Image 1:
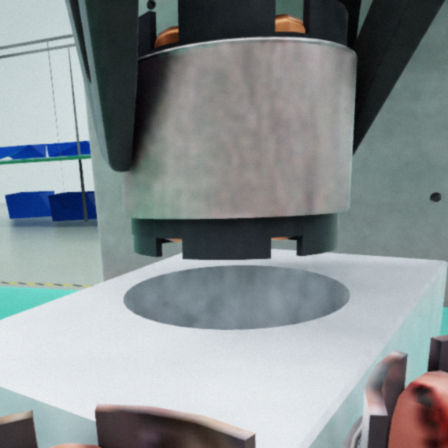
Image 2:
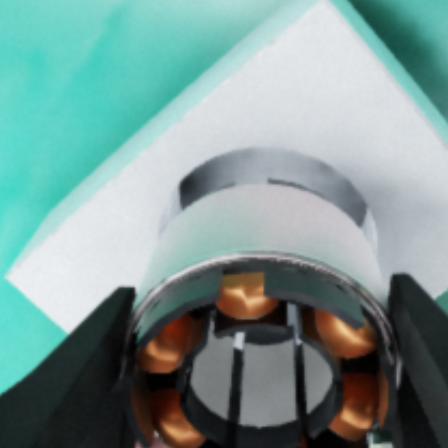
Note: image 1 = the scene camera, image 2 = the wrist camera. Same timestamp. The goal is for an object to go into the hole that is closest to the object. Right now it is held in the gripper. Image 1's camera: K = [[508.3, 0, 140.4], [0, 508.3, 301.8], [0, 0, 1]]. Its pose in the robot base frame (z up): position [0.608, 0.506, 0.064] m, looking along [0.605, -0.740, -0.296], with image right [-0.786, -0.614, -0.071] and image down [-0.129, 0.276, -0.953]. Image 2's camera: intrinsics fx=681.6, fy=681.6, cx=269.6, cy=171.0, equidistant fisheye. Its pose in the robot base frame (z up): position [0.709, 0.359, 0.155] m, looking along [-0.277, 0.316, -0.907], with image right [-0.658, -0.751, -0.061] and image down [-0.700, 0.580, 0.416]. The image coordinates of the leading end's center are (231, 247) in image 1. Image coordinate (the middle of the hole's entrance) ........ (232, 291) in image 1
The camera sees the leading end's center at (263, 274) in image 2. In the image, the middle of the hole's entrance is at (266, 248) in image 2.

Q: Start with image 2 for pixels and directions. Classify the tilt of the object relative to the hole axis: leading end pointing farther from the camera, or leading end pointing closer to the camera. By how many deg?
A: 5° farther
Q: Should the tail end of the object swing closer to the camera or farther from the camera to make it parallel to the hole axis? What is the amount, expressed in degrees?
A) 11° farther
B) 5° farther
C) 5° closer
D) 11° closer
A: B
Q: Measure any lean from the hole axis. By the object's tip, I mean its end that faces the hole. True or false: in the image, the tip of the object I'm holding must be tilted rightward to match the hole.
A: True
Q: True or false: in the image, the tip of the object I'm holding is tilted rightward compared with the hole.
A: False
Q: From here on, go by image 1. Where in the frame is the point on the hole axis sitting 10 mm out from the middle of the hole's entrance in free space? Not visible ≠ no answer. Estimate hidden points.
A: (231, 244)
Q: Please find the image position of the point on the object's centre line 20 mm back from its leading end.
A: (232, 146)
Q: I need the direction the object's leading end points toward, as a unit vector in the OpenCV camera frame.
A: [0.03, 0.98, 0.21]
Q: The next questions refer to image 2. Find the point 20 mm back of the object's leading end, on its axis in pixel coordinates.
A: (261, 329)
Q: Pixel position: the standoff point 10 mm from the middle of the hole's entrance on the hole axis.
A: (263, 274)
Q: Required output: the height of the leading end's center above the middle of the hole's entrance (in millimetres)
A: 10
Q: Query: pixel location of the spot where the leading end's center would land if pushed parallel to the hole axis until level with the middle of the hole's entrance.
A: (266, 249)
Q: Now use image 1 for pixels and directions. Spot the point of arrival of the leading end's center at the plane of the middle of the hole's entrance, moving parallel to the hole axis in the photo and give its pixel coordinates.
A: (232, 291)
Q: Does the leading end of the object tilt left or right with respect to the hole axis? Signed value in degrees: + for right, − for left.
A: -1
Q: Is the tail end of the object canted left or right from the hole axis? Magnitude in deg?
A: 1° right
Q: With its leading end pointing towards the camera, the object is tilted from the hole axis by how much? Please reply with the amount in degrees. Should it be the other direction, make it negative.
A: 5
